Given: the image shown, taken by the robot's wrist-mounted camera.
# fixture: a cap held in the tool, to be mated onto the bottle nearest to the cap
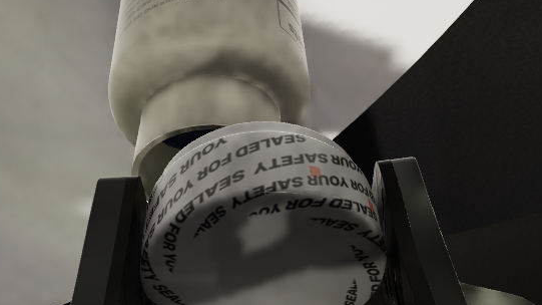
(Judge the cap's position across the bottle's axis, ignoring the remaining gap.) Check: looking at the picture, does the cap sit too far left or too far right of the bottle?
Too far right
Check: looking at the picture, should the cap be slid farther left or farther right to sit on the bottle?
Farther left
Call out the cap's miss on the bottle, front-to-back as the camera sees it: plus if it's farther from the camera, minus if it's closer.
-11 mm
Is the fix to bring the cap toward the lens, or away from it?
Away from the lens, 11 mm.
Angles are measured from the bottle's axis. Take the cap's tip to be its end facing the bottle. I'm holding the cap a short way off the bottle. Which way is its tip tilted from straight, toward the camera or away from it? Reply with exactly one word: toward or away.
away
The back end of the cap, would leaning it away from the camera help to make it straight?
Yes
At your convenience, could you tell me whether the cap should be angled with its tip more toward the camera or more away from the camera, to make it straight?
Toward
